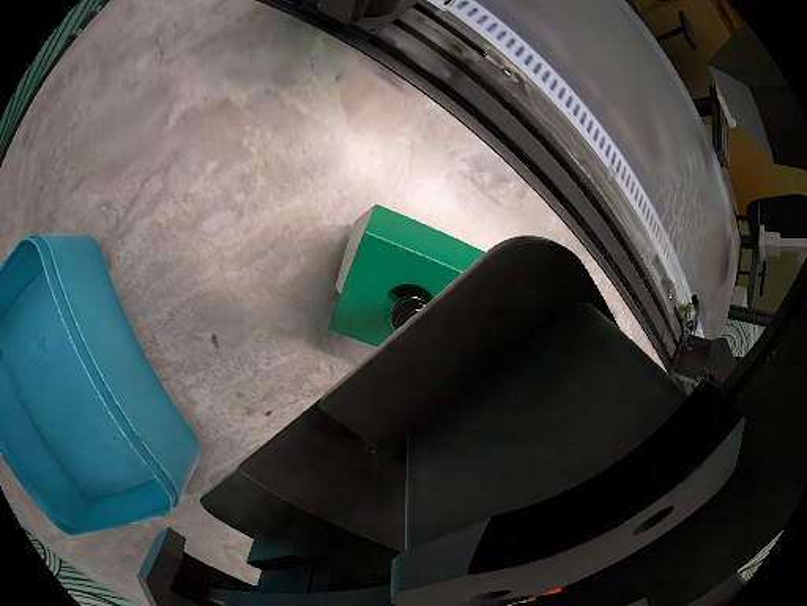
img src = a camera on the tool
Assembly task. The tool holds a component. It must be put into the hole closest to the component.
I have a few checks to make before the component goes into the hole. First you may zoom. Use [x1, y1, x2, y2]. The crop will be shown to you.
[330, 220, 490, 380]
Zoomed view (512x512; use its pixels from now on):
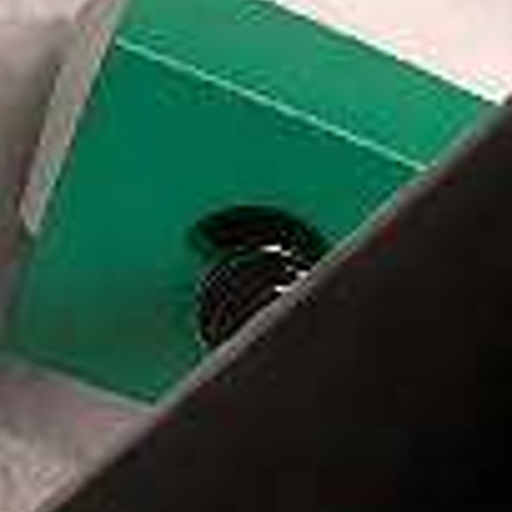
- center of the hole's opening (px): (254, 273)
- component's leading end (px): (255, 291)
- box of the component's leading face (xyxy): [192, 238, 317, 341]
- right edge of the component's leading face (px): (317, 287)
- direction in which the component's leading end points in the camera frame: [-0.20, -0.57, 0.80]
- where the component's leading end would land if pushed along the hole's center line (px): (257, 273)
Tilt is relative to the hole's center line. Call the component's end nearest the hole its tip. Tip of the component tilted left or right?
Left
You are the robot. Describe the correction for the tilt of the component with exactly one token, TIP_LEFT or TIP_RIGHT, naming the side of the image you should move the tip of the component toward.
TIP_RIGHT
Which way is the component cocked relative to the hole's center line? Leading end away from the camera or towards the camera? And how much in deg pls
away, 5°
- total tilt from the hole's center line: 16°
